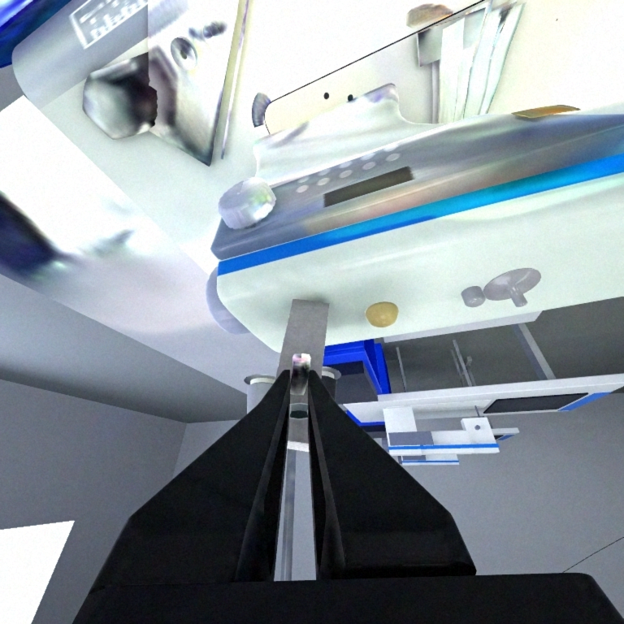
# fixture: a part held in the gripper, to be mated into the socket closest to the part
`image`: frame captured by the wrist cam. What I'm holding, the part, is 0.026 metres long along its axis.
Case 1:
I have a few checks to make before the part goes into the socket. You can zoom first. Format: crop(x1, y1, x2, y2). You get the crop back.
crop(240, 310, 350, 420)
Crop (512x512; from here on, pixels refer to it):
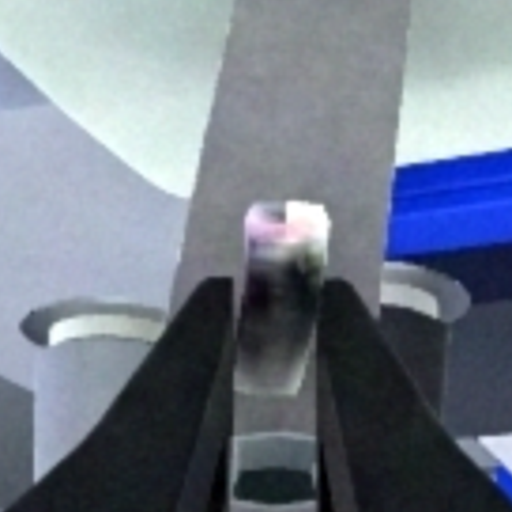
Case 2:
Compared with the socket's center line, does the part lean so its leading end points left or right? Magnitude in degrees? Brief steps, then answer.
Leading end at x=266, y=376
20 mm back along its center line: x=281, y=261
If it were straight, that would be at x=270, y=311
The difference has a component of 9.9 px right
At about 10.89 px/mm, that's 9.9 / 10.89 = 0.9 mm
Its back end leans asin(0.9 / 20) = 3° that way, so its leading end points left
=> left, 3°
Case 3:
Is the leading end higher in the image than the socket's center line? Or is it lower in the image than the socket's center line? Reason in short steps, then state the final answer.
Leading end at x=266, y=376, socket at x=277, y=470
Gap along the axis ≈ 15.6 mm
Pushed straight in, it lands at x=263, y=415
Its miss has a component of 54.6 px up in the image
Scale that way ≈ 9.13 px/mm
Offset = 54.6 / 9.13 = 6.0 mm
=> higher
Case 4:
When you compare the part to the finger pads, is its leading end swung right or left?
left
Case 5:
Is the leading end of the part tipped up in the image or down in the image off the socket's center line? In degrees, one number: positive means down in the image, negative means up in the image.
14
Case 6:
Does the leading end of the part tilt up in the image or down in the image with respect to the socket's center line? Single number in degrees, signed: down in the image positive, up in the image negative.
14
